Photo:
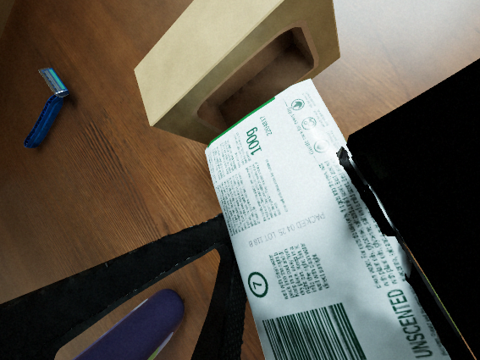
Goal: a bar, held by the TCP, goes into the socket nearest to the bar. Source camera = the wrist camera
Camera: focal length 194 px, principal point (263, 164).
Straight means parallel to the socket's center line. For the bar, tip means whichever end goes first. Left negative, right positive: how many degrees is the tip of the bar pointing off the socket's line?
5°
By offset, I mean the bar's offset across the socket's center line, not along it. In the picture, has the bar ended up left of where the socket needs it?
Yes
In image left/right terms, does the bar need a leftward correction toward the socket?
No
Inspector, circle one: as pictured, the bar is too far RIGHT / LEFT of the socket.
Left
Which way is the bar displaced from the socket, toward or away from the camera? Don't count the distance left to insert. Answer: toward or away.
away
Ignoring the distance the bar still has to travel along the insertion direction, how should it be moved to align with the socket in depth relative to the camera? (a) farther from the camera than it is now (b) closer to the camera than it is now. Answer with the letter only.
b
